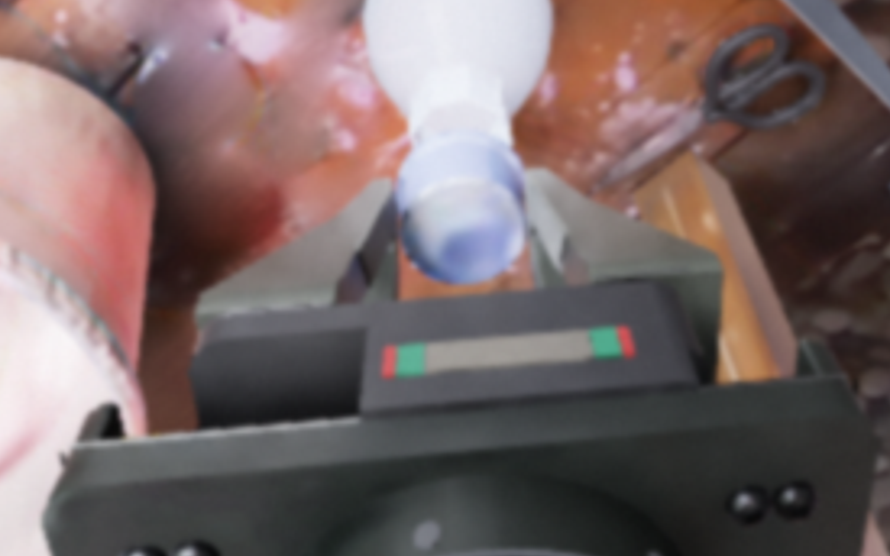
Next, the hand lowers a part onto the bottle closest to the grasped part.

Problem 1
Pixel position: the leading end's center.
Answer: (461, 186)
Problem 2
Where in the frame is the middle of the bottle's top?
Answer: (460, 139)
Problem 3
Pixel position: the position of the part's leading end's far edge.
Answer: (462, 241)
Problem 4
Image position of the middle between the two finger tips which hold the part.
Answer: (461, 197)
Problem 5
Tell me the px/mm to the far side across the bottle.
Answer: 3.1
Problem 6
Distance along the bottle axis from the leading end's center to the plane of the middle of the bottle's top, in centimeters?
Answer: 1.24 cm
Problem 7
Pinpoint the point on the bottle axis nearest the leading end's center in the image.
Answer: (461, 168)
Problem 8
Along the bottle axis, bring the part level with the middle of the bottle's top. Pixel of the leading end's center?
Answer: (461, 156)
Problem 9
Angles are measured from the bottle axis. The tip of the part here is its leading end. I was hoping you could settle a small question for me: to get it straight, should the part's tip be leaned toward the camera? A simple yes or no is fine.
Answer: Yes
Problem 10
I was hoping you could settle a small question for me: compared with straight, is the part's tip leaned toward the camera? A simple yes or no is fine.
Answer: No
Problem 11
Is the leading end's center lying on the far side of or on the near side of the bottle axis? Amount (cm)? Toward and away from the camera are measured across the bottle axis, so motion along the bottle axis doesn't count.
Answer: far side, 0.57 cm
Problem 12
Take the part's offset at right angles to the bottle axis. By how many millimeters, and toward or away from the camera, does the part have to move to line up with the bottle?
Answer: 5.7 mm toward the camera.
